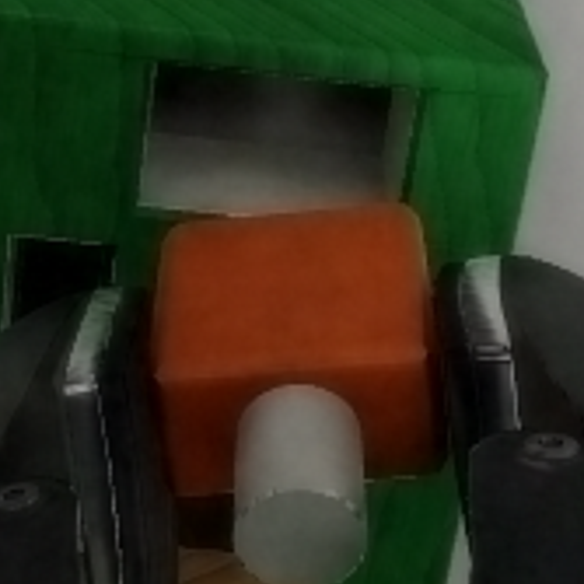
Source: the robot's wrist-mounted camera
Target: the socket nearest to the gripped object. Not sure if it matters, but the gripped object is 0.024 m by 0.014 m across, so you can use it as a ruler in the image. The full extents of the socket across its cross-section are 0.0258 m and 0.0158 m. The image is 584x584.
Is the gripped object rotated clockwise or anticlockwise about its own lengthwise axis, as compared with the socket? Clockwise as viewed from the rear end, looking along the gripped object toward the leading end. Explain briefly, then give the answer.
Across its leading end, its midline runs from (175, 276) to (417, 254)
Matched to the socket, that would run from (175, 251) to (416, 278)
So it's rolled about 14° anticlockwise
Answer: anticlockwise
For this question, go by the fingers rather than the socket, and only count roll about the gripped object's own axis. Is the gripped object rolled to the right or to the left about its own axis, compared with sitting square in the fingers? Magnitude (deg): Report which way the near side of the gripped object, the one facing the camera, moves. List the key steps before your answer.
Across its leading end, its midline runs from (175, 276) to (417, 254)
Square in the fingers, that would run from (175, 276) to (417, 254)
So it's rolled about 0°
Answer: 0 degrees
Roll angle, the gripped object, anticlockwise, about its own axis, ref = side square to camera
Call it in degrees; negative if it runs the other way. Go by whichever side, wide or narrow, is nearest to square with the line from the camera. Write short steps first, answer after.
Across its leading end, its midline runs from (175, 276) to (417, 254)
Square to the camera, that would run from (174, 266) to (417, 263)
So it's rolled about 5° anticlockwise
Answer: 5
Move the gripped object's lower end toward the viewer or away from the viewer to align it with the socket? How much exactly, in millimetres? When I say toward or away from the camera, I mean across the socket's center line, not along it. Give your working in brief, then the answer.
Leading end at (296, 265), socket at (276, 152)
Gap along the axis ≈ 8.8 mm
Pushed straight in, it lands at (294, 216)
Its miss has a component of 64.8 px away from the viewer
Scale that way ≈ 8.91 px/mm
Offset = 64.8 / 8.91 = 7.3 mm
Answer: toward, 7.3 mm
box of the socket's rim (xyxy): [133, 61, 422, 239]
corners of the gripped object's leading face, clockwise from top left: (166, 217), (411, 194), (422, 312), (184, 333)
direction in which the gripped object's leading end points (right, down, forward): [0.01, -0.35, 0.94]
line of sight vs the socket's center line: 29 degrees
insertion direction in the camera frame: [0.00, -0.33, 0.94]
